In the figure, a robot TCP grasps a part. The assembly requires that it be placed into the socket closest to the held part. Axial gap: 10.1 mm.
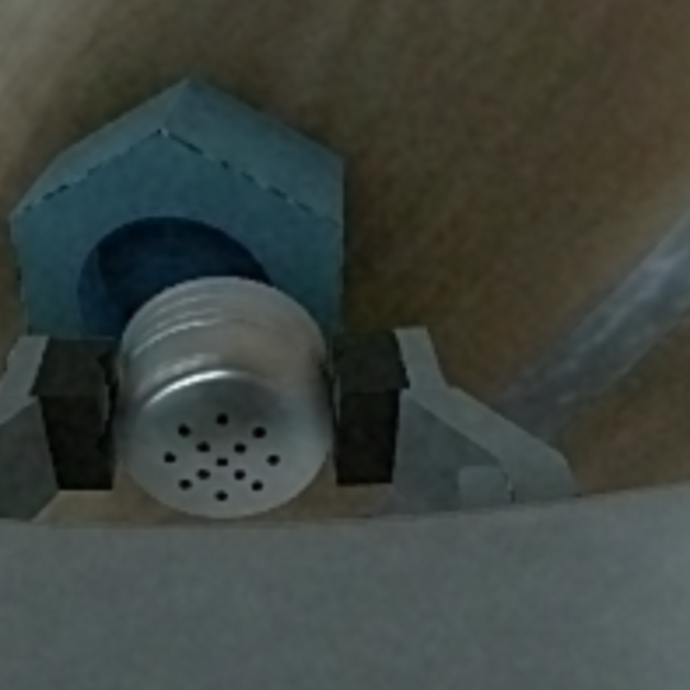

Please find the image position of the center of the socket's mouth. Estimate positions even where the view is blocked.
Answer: [175, 307]
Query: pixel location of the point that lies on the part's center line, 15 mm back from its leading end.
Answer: [222, 427]
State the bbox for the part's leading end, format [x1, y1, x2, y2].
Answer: [119, 277, 327, 444]
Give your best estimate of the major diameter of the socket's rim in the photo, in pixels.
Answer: 203 px
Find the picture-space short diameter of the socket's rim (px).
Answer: 166 px
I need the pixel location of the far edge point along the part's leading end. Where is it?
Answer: [200, 442]
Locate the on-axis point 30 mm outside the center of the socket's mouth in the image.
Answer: [137, 422]
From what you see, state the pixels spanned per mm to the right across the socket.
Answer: 6.0
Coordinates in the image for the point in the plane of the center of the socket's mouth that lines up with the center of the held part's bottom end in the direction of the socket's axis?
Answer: [230, 331]
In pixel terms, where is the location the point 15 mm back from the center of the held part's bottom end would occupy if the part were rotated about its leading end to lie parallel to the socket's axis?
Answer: [209, 427]
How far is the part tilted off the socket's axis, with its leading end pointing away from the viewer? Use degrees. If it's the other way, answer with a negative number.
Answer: 2
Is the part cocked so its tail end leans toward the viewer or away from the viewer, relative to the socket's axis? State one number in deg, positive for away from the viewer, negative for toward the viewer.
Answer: -2
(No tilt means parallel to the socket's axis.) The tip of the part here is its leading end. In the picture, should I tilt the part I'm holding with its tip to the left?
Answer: No
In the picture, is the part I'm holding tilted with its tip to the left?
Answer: Yes
